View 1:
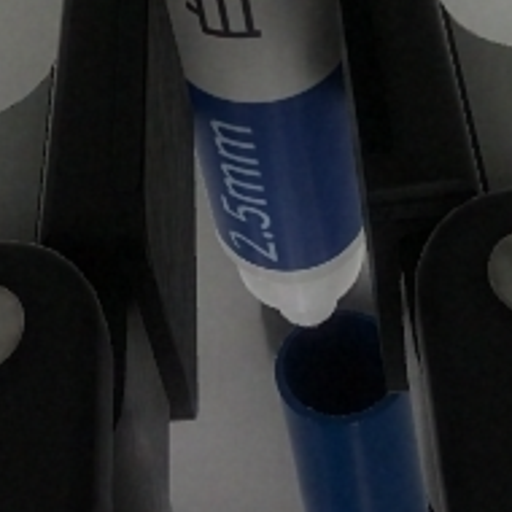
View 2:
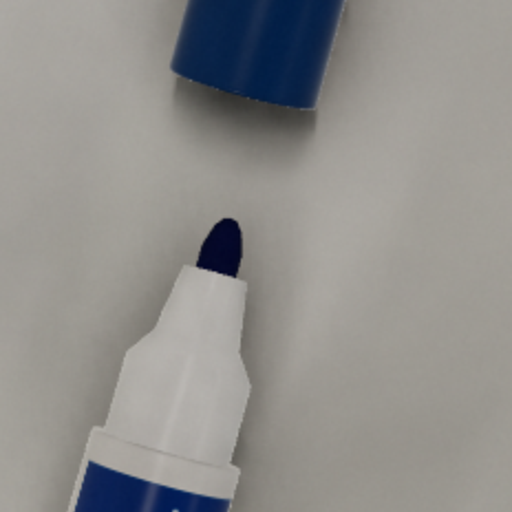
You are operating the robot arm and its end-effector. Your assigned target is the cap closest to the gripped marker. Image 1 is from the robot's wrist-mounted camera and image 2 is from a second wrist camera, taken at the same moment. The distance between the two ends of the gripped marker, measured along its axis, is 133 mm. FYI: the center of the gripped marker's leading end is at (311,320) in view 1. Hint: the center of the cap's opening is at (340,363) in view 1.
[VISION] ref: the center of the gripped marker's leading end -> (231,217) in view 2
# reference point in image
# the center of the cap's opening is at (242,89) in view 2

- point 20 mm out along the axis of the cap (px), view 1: (319,247)
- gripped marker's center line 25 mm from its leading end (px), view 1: (291,206)
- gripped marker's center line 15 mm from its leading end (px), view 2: (191,359)
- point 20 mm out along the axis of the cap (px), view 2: (192,270)
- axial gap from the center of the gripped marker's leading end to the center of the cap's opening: 12.9 mm
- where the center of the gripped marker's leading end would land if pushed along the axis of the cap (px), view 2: (263,98)
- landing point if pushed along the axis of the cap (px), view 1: (325,393)

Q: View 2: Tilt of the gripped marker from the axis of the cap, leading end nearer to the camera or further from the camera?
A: further

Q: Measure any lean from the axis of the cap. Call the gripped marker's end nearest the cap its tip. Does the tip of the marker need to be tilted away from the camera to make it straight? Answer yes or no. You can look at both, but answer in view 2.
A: no

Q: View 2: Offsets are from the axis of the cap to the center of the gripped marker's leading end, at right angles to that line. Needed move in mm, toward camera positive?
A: -3.6 mm

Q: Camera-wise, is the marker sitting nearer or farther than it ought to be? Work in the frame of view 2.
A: nearer

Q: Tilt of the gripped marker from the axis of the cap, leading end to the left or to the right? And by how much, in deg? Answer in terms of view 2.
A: 1° right

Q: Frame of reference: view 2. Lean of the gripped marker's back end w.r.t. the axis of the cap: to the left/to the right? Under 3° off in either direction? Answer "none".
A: none

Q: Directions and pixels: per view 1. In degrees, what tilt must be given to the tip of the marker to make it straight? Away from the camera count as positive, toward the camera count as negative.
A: -14°

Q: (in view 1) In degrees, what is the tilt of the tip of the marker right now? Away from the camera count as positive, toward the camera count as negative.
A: +14°
